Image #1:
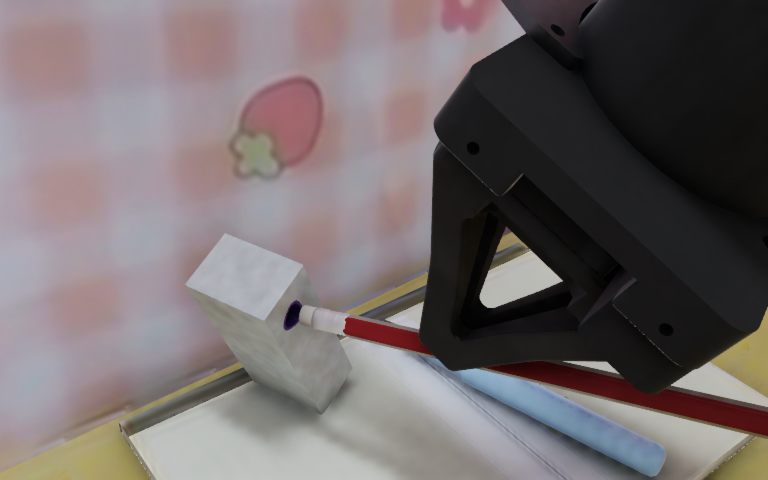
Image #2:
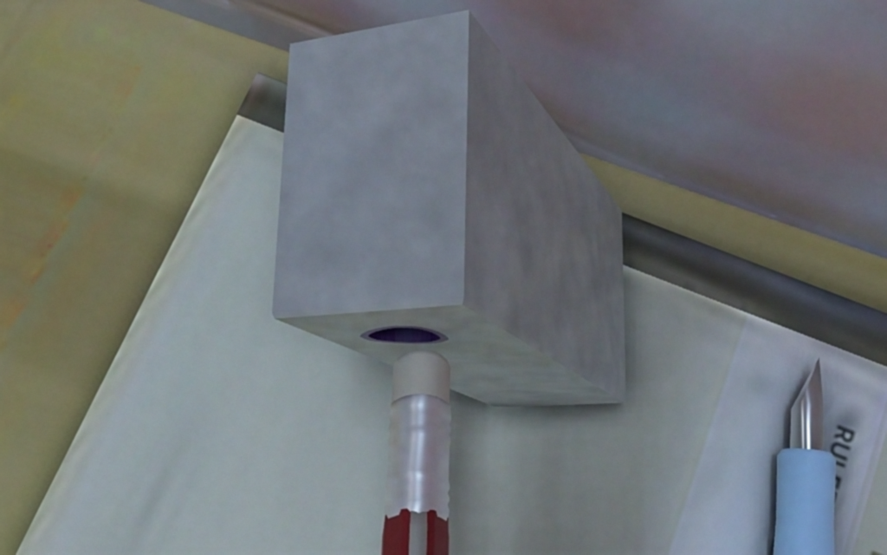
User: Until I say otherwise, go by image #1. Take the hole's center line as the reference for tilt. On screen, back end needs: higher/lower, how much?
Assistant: Lower, 8°
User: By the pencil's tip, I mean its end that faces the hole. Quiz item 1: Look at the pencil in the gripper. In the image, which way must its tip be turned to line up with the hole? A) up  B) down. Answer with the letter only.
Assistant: A
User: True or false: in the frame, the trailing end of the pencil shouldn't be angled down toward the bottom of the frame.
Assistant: False
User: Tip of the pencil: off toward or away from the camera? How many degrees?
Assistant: Away, 9°
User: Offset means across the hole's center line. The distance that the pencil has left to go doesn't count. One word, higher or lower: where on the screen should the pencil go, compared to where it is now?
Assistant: lower
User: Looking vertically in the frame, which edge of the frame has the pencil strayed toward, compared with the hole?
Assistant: The top edge
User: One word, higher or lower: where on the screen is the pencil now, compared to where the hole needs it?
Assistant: higher
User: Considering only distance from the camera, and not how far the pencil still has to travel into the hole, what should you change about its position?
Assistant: Move it closer to the camera
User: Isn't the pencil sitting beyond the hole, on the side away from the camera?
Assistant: Yes
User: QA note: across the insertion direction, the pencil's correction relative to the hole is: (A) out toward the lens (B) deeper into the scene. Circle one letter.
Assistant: A
